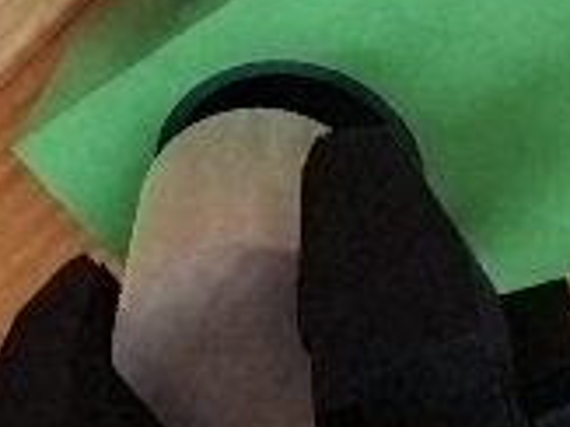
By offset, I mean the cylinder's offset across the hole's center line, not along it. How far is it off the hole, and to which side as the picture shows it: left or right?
2.5 mm to the left

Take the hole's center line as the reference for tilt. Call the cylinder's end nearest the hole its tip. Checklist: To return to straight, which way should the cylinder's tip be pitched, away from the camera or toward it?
The tip should be pitched 5° toward the camera.

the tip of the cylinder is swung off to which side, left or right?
left
